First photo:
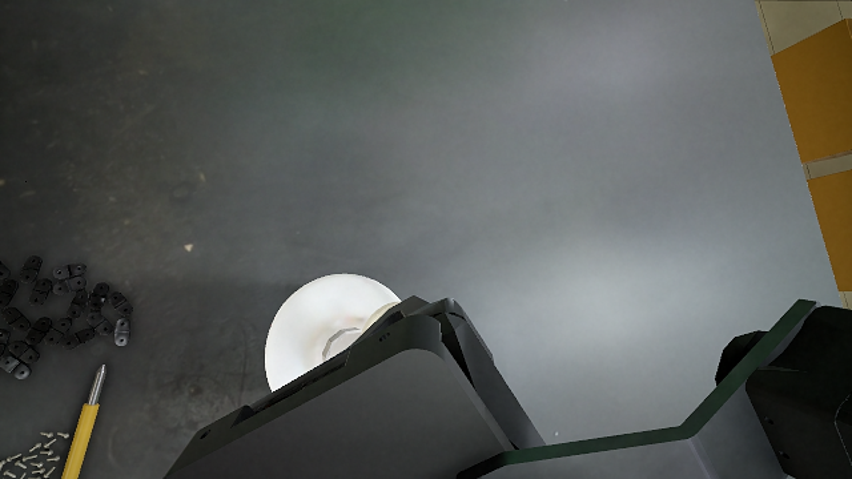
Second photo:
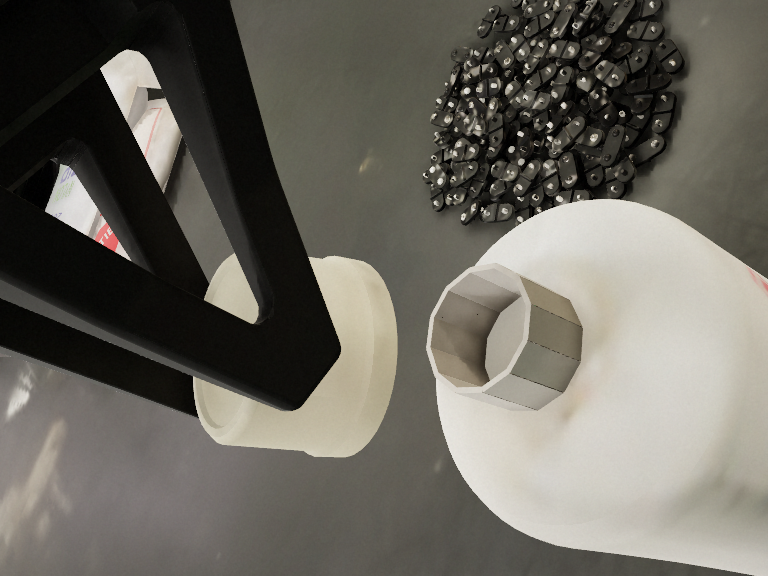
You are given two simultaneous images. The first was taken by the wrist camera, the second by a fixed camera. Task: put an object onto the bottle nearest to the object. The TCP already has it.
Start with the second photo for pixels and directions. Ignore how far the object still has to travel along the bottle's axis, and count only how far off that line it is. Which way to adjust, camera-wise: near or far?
Far.
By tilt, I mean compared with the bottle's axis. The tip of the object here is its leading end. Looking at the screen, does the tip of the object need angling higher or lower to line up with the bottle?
Lower
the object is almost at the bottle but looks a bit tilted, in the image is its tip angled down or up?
its tip is angled up.
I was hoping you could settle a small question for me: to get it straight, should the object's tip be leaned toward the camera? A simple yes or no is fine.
No
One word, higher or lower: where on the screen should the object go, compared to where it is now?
higher
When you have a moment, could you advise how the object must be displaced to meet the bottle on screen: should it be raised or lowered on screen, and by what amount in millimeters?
Raised, 16 mm
